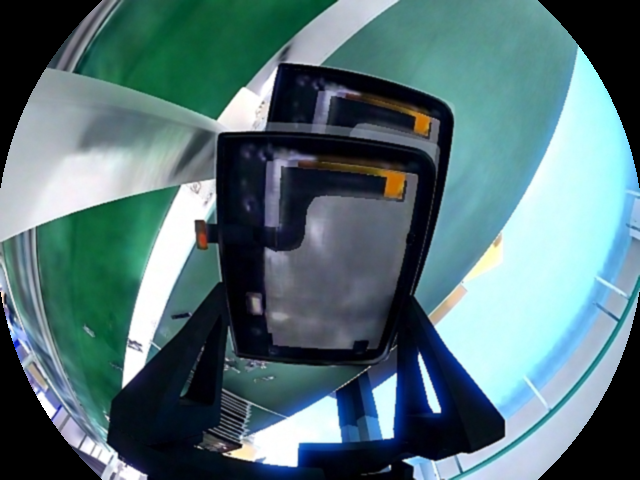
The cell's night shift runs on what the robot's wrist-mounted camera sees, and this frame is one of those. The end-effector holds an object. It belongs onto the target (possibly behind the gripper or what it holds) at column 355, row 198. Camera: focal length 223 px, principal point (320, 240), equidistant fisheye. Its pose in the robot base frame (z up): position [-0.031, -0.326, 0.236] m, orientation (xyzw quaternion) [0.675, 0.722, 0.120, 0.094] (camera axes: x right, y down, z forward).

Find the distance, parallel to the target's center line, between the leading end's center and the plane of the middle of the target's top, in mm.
Can't tell exactly when looking along the axis: probably 0 to 8 mm. A look from the side would settle it.
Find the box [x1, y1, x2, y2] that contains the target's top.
[249, 61, 456, 314]
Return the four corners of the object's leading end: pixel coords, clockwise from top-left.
(216, 124), (440, 145), (386, 360), (232, 351)
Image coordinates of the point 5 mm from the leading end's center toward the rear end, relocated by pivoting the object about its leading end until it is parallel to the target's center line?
(318, 275)
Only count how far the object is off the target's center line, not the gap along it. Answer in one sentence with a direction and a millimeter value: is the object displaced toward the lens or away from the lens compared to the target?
It is displaced 25.6 mm away from the lens.
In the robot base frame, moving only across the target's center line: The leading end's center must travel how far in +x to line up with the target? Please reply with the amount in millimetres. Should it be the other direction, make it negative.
-34.5
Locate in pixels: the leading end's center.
(318, 270)
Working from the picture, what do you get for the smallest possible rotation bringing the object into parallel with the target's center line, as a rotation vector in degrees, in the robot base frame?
[-1, -2, 0]
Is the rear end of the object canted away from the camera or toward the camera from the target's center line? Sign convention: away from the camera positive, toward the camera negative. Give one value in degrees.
+1
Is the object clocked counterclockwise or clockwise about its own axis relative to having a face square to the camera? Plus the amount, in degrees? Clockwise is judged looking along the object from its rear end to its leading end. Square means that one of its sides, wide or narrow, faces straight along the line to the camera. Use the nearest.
5° clockwise
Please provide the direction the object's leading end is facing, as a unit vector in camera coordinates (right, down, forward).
[-0.01, -0.33, 0.94]
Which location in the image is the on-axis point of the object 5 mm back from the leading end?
(318, 275)
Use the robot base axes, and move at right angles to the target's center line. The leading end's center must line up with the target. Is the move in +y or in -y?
+y
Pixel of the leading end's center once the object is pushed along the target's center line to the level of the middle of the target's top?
(318, 266)
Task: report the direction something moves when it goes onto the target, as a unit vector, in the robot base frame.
[0.00, 0.00, -1.00]
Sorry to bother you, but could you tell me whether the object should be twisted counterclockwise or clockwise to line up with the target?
Clockwise
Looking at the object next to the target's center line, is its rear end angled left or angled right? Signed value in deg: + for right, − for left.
-1
